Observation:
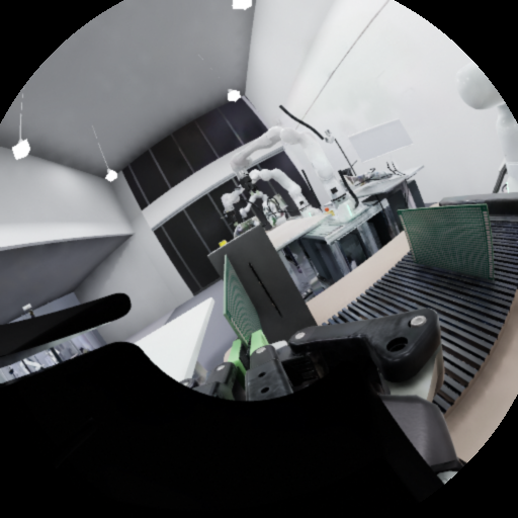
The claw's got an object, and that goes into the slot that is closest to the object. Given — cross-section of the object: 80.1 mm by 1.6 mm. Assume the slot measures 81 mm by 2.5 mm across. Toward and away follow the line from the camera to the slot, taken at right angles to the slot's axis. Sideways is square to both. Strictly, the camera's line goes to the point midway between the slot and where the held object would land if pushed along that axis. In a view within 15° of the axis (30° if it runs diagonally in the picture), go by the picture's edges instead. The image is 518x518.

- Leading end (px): (241, 285)
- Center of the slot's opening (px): (266, 291)
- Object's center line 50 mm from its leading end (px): (245, 307)
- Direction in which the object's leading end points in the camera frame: [-0.15, -0.27, 0.95]
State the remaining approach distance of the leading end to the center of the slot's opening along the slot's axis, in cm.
Unclear at this size: about 0 to 2.2 cm. A closer look would help.
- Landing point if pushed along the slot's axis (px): (241, 284)
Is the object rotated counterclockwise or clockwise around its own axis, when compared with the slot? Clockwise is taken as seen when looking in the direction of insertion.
Clockwise
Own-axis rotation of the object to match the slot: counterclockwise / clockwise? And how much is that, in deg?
Counterclockwise, 5 deg
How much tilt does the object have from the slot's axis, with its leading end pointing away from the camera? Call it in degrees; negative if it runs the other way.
-8
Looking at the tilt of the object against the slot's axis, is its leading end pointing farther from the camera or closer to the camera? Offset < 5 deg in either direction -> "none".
Closer
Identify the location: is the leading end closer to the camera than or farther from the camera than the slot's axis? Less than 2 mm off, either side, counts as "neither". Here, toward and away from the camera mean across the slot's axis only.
Closer
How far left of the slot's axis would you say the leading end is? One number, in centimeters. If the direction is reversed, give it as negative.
2.4
